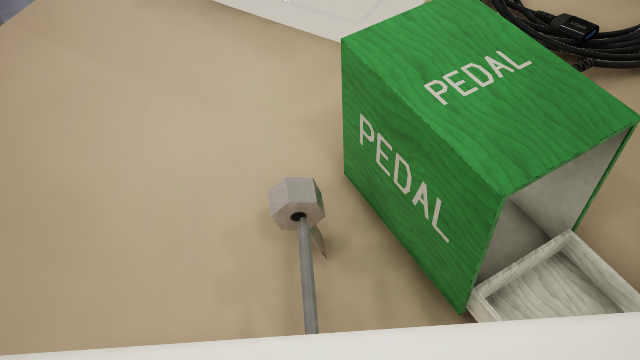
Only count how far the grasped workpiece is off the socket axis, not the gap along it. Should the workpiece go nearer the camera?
No
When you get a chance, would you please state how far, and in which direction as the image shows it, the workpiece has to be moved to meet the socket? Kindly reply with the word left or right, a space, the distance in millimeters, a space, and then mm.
left 1.9 mm
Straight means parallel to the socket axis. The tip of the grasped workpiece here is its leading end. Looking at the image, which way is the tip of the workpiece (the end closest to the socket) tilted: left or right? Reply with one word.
right
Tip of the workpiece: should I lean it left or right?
Left.
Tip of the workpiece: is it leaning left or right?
Right.
